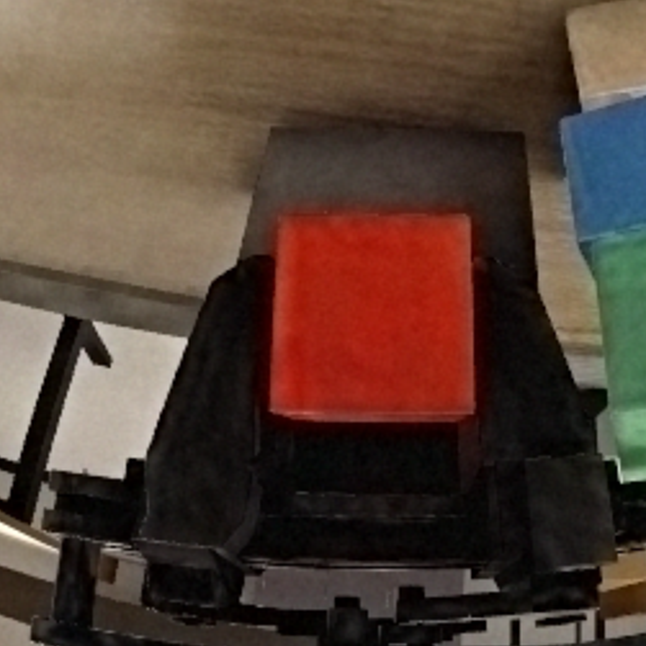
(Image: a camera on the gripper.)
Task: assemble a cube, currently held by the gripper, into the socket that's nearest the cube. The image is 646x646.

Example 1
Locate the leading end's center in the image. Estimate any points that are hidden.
(375, 342)
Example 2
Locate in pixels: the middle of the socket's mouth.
(338, 362)
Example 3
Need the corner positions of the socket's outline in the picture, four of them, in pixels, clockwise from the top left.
(266, 284), (429, 291), (423, 449), (238, 436)
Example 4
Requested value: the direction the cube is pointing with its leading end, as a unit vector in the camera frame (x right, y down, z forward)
[0.02, 0.38, 0.93]
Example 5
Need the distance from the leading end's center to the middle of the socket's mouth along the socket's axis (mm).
7.1
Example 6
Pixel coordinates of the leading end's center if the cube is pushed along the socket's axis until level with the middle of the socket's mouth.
(377, 358)
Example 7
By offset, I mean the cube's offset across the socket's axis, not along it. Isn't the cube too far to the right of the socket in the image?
Yes
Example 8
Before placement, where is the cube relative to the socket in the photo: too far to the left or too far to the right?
It's too far to the right.
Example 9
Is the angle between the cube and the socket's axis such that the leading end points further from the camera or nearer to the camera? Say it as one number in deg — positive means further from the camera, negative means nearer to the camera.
18
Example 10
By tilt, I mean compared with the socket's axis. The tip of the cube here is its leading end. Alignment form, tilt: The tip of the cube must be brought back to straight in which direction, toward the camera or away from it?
The tip must be brought back 18° toward the camera.
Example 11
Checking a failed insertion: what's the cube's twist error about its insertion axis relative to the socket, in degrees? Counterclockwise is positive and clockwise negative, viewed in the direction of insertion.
3°
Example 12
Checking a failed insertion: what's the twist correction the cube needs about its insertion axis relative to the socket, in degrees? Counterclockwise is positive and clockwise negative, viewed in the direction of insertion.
-3°
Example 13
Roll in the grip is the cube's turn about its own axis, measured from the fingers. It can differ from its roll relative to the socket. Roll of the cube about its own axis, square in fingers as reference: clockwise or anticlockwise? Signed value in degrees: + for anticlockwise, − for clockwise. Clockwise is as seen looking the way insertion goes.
0
